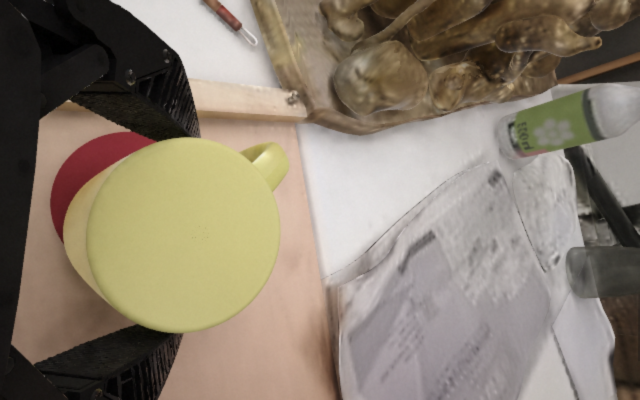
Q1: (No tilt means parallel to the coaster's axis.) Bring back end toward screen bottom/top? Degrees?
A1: Toward screen top, 7°

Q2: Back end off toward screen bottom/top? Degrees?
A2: Toward screen bottom, 7°

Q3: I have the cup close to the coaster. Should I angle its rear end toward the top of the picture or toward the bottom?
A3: Top

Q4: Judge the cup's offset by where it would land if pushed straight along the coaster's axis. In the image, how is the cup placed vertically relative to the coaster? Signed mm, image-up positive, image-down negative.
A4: -16.9 mm
